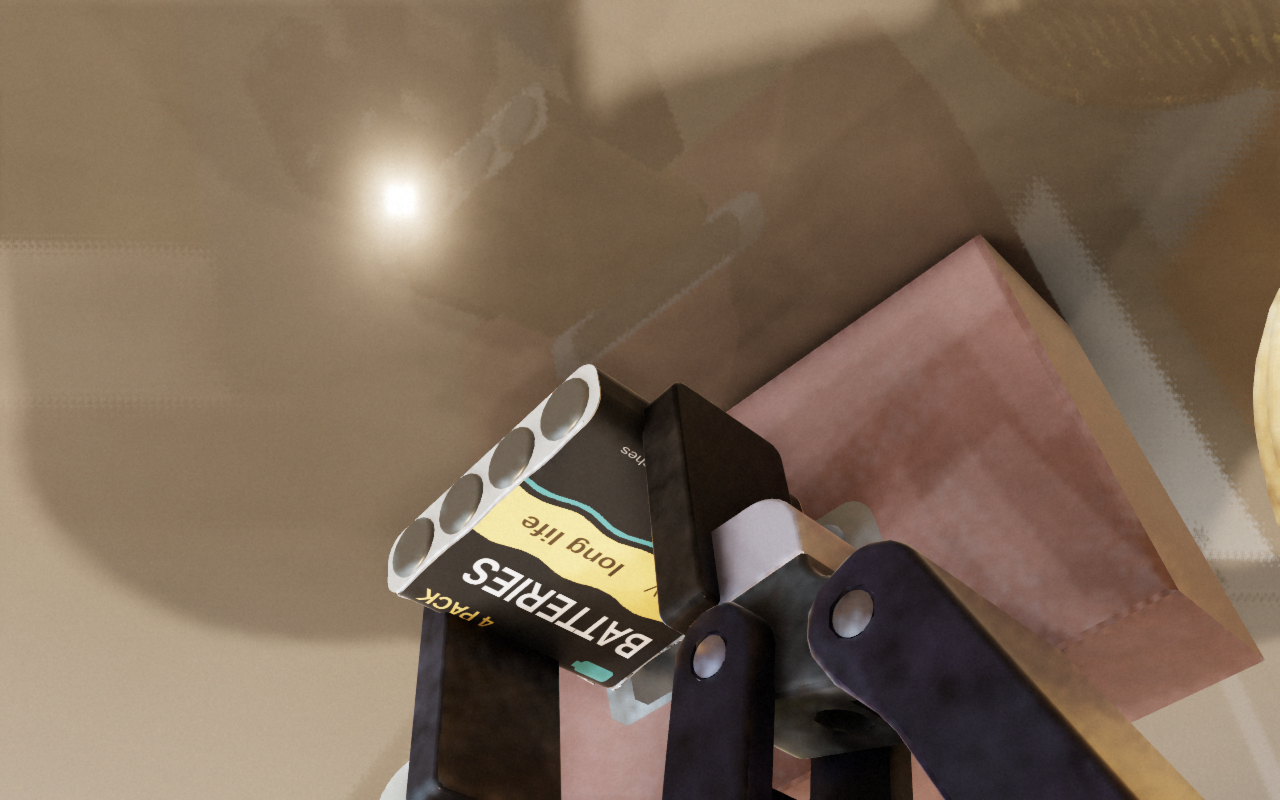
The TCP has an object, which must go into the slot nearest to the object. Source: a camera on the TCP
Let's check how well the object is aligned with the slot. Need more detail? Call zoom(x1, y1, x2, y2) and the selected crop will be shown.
zoom(460, 240, 1020, 800)
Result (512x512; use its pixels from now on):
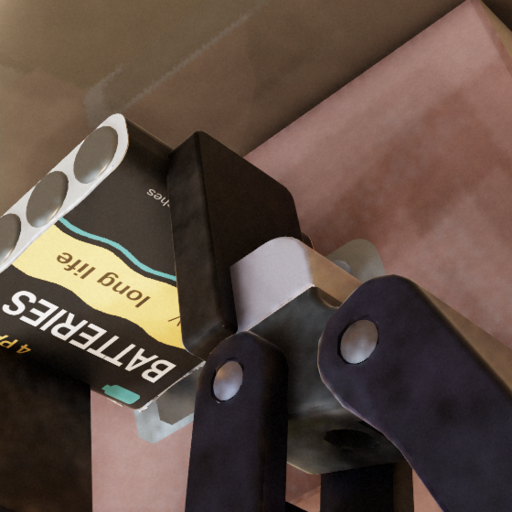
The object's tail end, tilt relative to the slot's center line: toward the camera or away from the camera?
Away
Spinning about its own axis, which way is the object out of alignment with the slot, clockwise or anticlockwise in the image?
It's out anticlockwise.
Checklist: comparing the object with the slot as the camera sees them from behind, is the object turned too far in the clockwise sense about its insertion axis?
No
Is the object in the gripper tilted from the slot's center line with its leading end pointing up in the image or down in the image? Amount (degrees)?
Down, 2°
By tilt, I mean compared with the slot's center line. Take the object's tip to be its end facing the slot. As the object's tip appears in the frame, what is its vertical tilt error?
Tip tilted down
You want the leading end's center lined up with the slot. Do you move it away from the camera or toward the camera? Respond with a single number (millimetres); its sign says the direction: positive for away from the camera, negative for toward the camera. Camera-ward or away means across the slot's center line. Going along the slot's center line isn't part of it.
0
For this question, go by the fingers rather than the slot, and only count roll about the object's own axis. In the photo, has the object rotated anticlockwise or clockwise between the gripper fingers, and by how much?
It has rotated 2° anticlockwise between the fingers.
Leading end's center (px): (218, 326)
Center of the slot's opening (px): (250, 344)
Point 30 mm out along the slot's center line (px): (134, 290)
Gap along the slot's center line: 9 mm
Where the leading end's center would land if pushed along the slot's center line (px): (252, 342)
